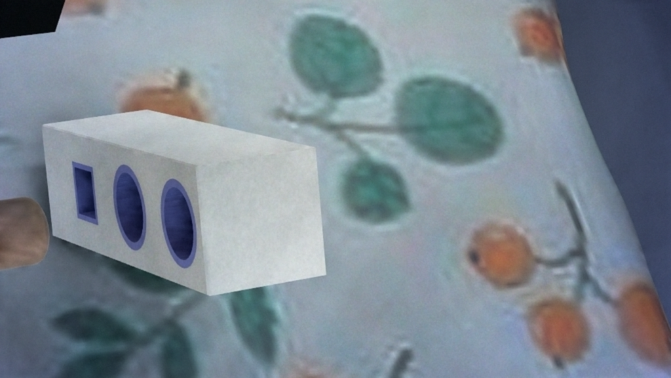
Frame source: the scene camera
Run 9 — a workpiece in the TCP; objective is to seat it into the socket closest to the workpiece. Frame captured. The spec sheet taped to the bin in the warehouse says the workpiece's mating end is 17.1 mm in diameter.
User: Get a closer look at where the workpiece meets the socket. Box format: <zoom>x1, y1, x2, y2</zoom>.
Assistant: <zoom>0, 90, 270, 360</zoom>
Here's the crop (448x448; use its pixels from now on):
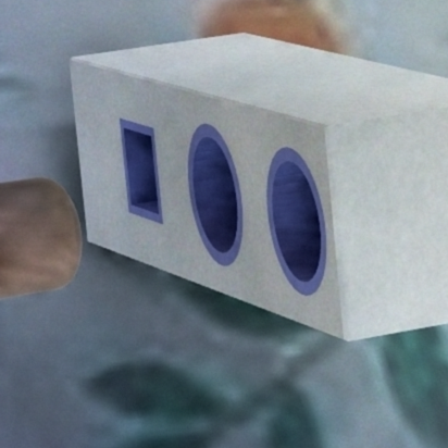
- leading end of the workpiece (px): (75, 228)
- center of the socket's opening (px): (215, 194)
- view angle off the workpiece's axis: 72°
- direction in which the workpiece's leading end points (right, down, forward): [0.89, -0.14, 0.43]
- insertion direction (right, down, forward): [0.89, -0.15, 0.43]
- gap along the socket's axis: 2.49 cm
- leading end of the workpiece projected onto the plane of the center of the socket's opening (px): (228, 204)
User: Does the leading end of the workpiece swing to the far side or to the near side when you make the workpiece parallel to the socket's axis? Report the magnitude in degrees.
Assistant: 0°
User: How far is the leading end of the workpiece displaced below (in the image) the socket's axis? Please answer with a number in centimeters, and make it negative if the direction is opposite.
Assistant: 0.17
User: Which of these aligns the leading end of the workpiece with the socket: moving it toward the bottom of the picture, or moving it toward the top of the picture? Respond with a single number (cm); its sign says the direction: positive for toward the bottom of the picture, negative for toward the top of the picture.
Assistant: -0.17
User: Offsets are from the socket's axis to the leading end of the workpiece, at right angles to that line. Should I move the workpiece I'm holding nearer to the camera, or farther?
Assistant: I should move it farther.
